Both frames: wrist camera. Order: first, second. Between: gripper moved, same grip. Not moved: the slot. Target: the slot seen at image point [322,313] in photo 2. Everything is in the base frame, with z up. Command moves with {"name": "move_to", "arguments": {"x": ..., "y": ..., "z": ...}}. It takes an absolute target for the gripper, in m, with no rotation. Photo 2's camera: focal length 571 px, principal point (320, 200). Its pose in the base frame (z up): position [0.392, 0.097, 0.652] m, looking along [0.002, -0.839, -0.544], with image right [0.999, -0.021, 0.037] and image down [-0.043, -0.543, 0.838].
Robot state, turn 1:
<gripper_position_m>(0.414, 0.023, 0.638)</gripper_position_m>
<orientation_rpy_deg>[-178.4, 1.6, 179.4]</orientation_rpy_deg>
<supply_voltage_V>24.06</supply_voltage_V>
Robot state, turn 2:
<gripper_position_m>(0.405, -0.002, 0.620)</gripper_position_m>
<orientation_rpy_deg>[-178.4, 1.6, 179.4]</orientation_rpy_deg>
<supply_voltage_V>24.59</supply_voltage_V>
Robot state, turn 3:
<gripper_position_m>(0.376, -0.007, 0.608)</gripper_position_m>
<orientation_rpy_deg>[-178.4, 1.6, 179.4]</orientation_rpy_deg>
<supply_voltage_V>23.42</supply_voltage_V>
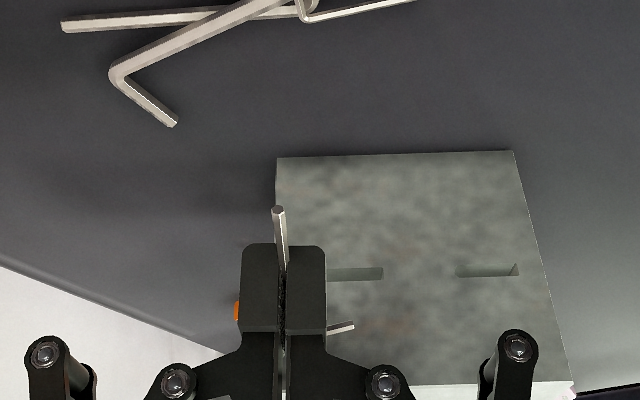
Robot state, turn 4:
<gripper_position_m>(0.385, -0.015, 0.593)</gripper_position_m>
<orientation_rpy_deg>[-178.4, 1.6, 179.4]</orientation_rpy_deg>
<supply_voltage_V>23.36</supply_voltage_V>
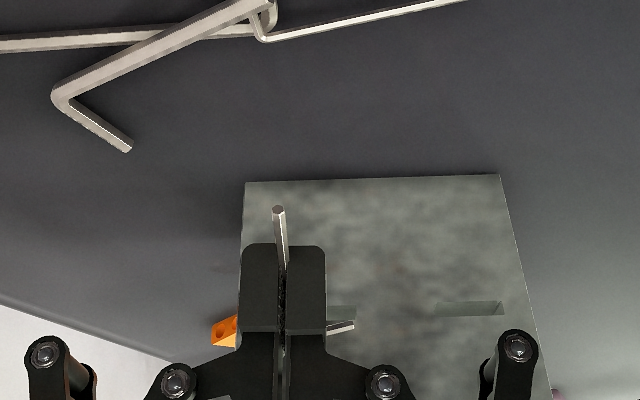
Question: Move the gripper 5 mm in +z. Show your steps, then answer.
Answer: Now at (0.385, -0.015, 0.593)
Move by (0.000, 0.000, 0.005)
x: 0.385 + 0.000 = 0.385
y: -0.015 + 0.000 = -0.015
z: 0.593 + 0.005 = 0.598
So: {"name": "move_to", "arguments": {"x": 0.385, "y": -0.015, "z": 0.598}}

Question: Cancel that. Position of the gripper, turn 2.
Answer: (0.405, -0.002, 0.620)

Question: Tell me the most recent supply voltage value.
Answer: 23.36 V

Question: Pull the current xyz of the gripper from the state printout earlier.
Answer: (0.385, -0.015, 0.593)

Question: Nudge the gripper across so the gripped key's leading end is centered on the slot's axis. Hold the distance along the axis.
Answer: {"name": "move_to", "arguments": {"x": 0.385, "y": -0.015, "z": 0.586}}
